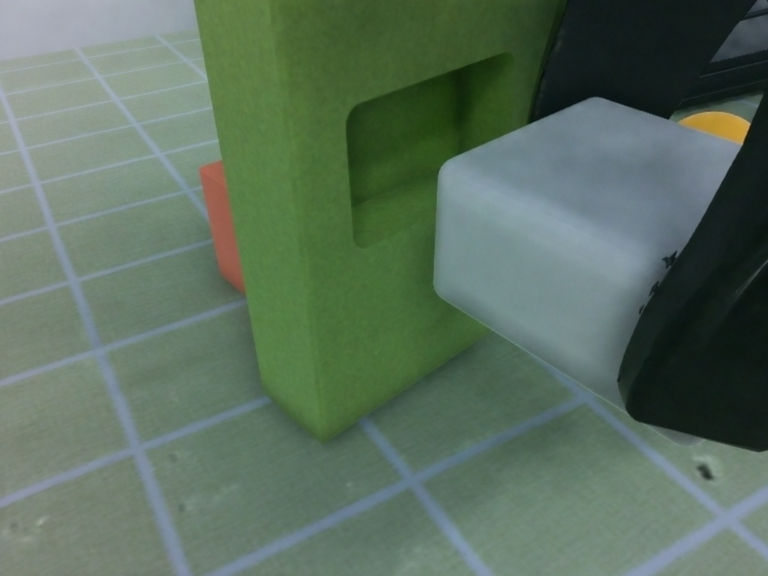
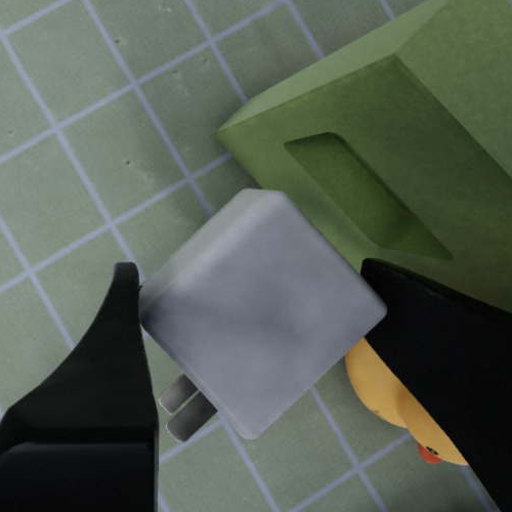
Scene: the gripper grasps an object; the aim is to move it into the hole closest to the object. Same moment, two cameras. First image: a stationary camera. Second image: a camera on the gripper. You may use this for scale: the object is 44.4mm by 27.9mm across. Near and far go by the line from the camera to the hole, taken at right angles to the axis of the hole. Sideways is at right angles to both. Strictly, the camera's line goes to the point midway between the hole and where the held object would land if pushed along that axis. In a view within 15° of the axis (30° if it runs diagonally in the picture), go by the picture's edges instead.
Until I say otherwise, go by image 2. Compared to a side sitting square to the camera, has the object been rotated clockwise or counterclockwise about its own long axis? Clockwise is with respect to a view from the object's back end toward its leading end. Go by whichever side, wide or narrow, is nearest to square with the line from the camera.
Clockwise

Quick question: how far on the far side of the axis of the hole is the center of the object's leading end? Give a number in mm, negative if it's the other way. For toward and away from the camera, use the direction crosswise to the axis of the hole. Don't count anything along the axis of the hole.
+4

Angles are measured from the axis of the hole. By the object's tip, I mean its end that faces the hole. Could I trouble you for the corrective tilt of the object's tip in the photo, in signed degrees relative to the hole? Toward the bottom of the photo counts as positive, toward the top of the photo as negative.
-2°

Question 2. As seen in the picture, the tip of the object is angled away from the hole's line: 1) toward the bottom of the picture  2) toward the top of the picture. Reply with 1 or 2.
1

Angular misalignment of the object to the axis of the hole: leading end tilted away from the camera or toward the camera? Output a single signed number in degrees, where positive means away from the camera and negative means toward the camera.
-2

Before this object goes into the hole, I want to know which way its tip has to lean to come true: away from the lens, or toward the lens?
Away from the lens
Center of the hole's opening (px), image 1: (437, 148)
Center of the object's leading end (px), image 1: (510, 189)
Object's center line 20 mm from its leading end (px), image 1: (600, 231)
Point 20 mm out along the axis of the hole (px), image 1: (516, 179)
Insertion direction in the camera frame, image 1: [-0.67, -0.40, 0.62]
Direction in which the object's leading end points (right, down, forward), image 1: [-0.67, -0.44, 0.60]
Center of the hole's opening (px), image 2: (358, 195)
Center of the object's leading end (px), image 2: (313, 239)
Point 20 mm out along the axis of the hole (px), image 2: (310, 243)
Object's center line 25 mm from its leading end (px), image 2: (251, 297)
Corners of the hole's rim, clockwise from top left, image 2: (279, 143), (335, 129), (460, 263), (376, 246)
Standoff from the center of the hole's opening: 17 mm
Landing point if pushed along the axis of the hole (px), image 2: (354, 199)
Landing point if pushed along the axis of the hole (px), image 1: (443, 162)

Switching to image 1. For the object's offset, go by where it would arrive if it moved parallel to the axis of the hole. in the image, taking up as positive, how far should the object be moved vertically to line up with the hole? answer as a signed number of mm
+2 mm

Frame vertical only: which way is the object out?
Toward the bottom
